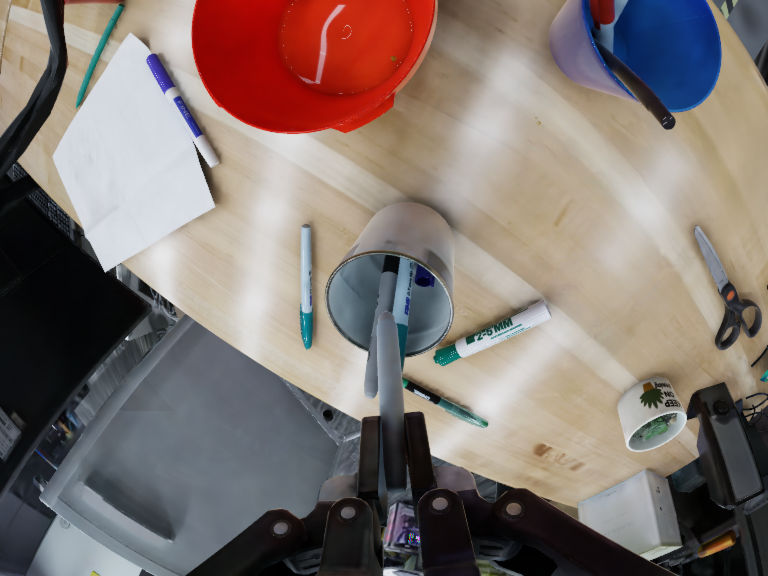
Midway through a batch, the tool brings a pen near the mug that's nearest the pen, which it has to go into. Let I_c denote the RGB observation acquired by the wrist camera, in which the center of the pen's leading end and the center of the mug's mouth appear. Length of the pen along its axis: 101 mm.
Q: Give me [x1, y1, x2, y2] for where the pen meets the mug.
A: [280, 190, 540, 450]
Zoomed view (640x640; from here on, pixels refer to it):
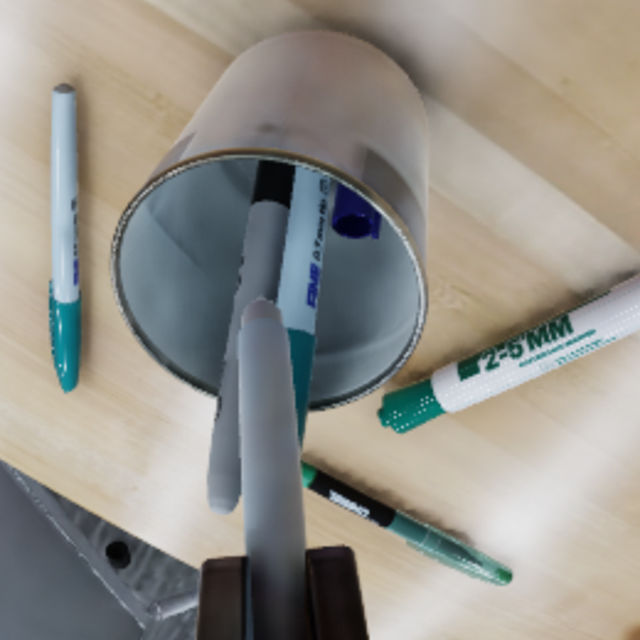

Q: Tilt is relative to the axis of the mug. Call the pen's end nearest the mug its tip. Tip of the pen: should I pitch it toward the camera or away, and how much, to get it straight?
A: Toward, 5°

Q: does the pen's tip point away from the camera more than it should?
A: yes

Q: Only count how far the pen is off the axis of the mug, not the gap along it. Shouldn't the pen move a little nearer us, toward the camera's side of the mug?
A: No

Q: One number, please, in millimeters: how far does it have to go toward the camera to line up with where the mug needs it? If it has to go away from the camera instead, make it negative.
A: -5 mm

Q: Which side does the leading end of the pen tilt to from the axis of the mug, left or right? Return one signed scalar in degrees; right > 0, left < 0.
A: -12

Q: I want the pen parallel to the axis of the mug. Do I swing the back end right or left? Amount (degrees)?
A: 12 degrees left
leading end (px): (260, 296)
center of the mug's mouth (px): (263, 298)
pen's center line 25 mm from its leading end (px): (265, 370)
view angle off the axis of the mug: 38 degrees
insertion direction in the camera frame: [0.20, -0.53, 0.82]
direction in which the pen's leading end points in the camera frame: [-0.03, -0.52, 0.85]
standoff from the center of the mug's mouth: 0.006 m
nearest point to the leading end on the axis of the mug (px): (258, 313)
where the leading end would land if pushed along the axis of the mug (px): (265, 281)
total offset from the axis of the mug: 0.005 m
